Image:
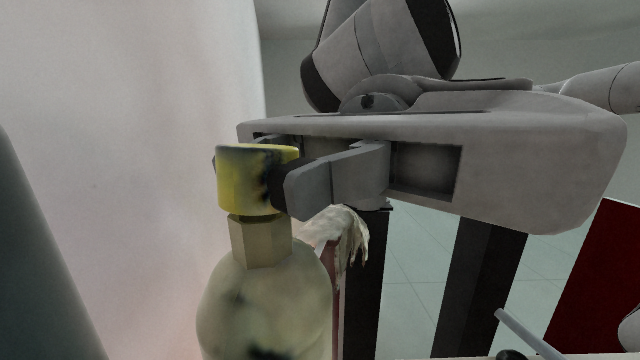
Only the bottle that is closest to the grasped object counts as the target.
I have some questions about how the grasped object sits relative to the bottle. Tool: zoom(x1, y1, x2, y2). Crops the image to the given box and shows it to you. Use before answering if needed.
zoom(150, 120, 300, 270)
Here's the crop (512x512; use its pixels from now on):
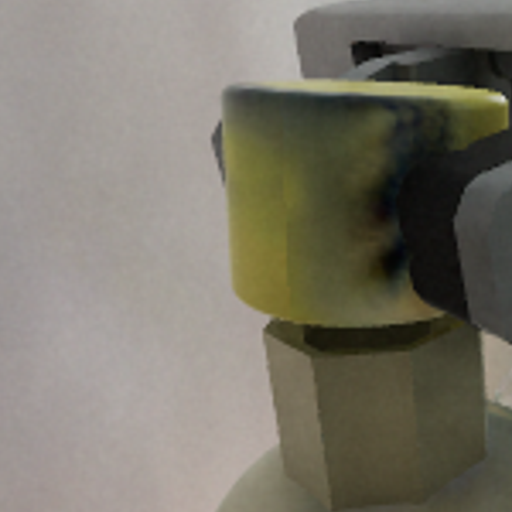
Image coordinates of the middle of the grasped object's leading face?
(376, 278)
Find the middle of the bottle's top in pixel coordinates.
(379, 305)
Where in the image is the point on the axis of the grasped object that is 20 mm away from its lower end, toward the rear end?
(373, 127)
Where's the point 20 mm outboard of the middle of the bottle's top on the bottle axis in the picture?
(364, 159)
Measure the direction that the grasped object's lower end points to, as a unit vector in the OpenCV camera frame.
[-0.05, 0.97, 0.22]
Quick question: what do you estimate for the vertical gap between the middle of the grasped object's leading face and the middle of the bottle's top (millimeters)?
4 mm
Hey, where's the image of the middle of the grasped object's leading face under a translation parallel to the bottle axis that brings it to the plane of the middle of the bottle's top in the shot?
(379, 305)
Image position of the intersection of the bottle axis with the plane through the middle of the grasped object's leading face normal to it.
(376, 279)
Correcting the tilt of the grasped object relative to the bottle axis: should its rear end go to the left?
Yes
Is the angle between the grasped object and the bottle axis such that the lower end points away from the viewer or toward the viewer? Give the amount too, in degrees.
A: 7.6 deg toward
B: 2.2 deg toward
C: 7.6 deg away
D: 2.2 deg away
B
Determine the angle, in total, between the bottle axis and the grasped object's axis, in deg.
5.0 deg
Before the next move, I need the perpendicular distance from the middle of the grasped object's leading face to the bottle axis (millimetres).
0 mm
